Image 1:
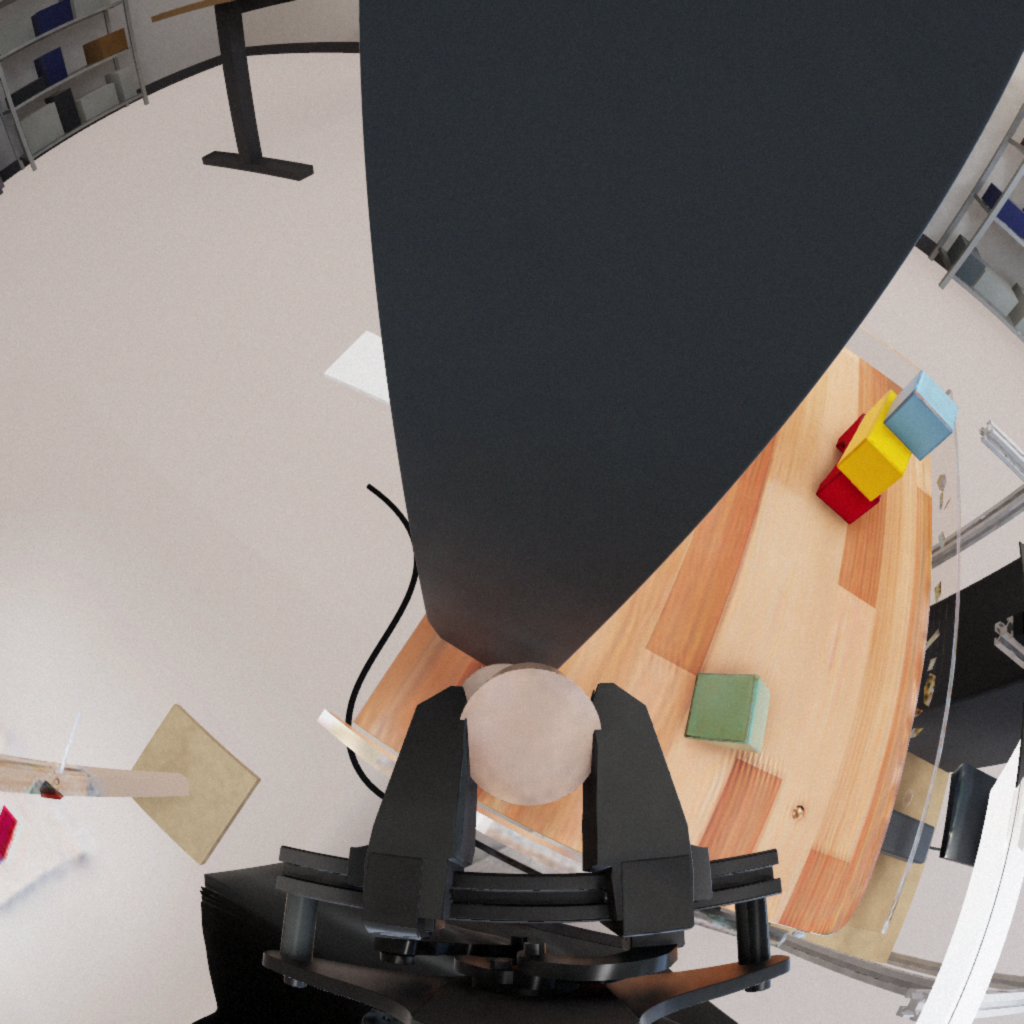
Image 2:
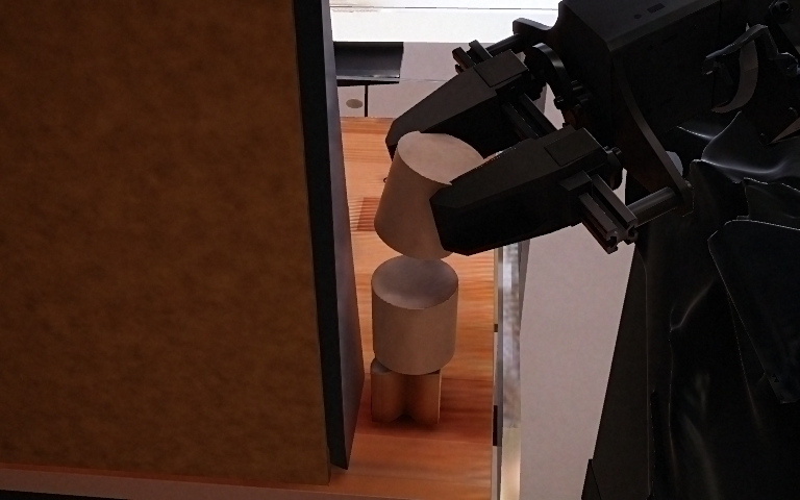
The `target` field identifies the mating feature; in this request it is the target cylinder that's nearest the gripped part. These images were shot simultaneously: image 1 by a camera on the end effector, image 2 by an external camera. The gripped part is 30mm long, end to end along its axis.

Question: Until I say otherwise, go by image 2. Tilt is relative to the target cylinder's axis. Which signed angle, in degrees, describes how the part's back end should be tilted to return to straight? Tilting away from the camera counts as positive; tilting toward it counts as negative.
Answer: +1.6°
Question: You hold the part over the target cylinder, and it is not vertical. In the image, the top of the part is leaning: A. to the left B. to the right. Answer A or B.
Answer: B
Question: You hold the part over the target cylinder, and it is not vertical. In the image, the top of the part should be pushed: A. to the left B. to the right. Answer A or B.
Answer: A
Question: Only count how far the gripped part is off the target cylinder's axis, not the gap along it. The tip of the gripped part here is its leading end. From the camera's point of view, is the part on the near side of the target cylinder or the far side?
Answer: The far side.
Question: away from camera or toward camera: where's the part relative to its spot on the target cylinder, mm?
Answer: away from camera, 5.6 mm
